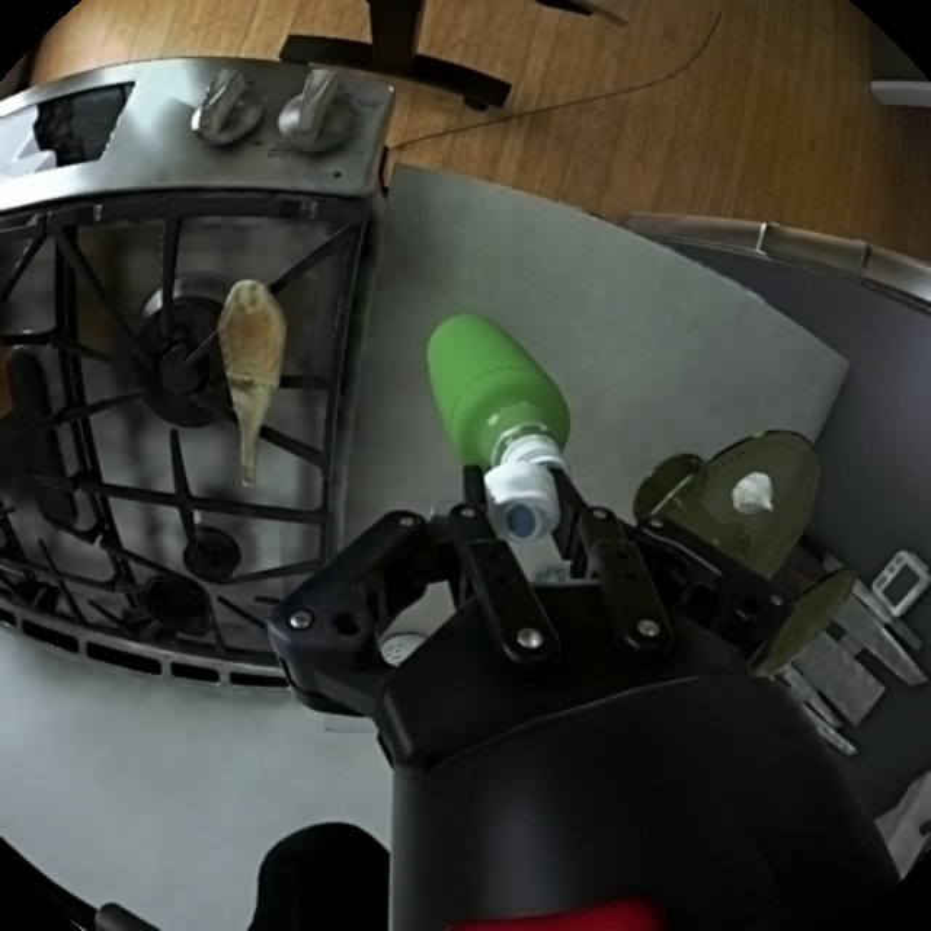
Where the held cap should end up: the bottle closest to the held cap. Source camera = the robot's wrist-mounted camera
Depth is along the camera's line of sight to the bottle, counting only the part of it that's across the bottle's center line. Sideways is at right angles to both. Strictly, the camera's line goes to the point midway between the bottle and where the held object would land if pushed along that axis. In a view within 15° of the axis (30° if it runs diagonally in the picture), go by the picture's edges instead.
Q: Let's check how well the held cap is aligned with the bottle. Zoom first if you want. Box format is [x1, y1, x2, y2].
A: [420, 400, 610, 590]
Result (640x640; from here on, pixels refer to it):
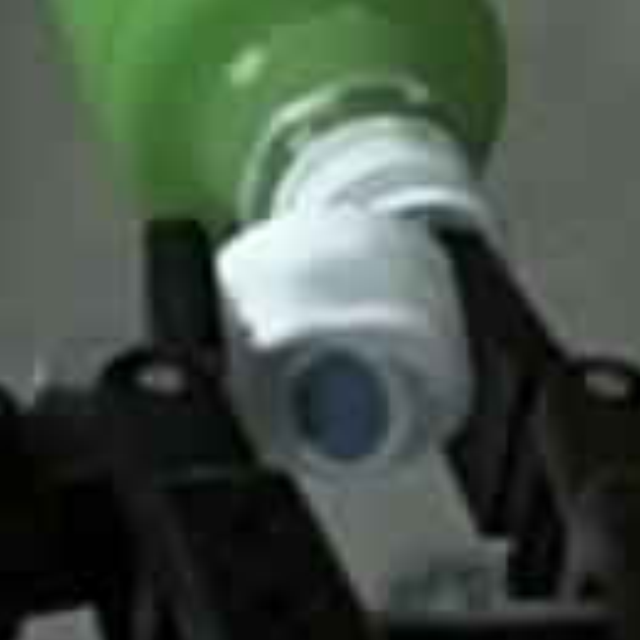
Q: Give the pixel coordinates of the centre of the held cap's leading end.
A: (325, 297)
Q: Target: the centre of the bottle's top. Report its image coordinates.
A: (419, 289)
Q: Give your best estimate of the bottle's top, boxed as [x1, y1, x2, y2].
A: [319, 202, 514, 370]
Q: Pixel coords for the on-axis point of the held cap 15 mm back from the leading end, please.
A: (341, 396)
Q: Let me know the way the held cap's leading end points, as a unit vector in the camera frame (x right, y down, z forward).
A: [-0.03, -0.69, 0.72]
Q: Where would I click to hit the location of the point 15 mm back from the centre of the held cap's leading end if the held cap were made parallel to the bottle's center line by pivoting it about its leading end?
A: (363, 375)
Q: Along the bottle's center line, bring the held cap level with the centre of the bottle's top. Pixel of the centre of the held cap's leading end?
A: (311, 266)
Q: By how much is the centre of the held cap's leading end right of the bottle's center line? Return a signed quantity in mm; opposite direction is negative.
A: -10.4
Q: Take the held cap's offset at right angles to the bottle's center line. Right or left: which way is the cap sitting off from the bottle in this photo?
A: left
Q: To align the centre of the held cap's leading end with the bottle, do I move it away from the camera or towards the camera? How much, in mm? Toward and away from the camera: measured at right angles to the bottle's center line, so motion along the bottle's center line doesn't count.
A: away, 11.3 mm
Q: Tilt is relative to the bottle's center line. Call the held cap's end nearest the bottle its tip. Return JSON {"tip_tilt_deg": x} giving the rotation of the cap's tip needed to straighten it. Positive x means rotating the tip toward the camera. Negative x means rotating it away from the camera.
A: {"tip_tilt_deg": -7}
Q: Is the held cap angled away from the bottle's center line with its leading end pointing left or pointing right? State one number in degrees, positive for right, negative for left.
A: 13
